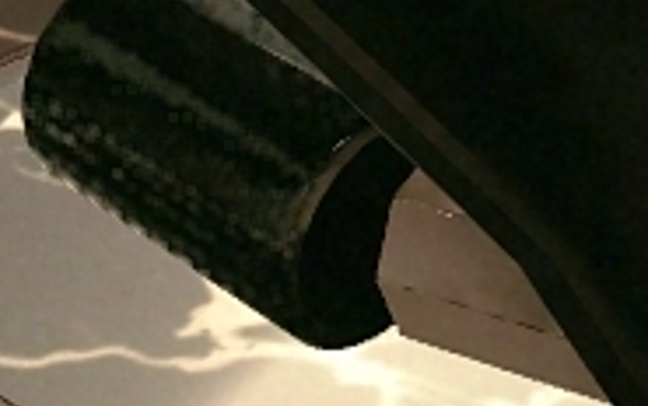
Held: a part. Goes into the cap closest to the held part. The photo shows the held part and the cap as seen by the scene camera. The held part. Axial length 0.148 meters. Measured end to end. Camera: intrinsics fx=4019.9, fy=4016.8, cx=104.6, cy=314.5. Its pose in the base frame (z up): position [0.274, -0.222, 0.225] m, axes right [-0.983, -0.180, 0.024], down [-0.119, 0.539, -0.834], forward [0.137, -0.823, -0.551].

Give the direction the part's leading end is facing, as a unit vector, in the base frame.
[0.83, -0.53, -0.17]
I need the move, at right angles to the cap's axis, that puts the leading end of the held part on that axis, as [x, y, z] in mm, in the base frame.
[0.2, 0.2, -1.6]
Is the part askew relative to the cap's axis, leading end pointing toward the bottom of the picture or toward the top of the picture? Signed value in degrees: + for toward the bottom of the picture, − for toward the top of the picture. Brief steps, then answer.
Leading end at (445, 239)
10 mm back along its center line: (577, 278)
If it were straight, that would be at (566, 311)
The difference has a component of 34.1 px toward the top of the picture
At about 16.93 px/mm, that's 34.1 / 16.93 = 2.0 mm
Its tail end leans asin(2.0 / 10) = 12° that way, so its leading end points toward the bottom of the picture
=> +12
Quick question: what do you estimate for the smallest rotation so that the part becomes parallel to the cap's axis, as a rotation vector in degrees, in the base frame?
[-7, -9, -5]
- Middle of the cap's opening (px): (382, 227)
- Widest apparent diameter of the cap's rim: 237 px
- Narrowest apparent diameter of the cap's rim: 132 px
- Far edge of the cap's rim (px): (438, 261)
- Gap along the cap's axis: 5.0 mm
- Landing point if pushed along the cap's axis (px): (387, 204)
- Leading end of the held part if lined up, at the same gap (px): (440, 262)
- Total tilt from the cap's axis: 12 deg
